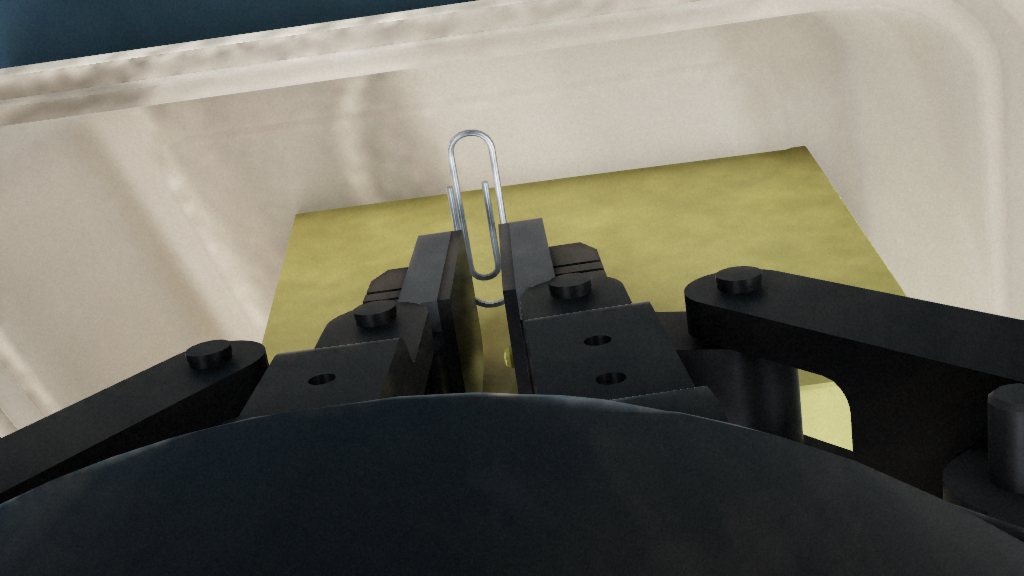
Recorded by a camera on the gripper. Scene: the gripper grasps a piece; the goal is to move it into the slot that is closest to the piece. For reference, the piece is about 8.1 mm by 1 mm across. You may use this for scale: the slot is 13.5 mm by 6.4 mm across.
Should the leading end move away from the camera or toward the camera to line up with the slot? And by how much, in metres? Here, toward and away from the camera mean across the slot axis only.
toward, 0.002 m
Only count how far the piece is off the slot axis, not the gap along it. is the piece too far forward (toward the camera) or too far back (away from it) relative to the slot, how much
too far back, 2 mm
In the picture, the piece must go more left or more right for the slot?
More right
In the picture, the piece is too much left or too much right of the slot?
Too much left
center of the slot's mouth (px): (546, 351)
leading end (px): (494, 307)
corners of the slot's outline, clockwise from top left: (503, 346), (586, 335), (590, 357), (504, 368)
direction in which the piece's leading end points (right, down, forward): [0.13, 0.85, 0.52]
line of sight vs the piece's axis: 58°
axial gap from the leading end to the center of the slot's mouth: 0.008 m
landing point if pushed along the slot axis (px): (500, 350)
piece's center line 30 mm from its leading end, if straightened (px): (466, 129)
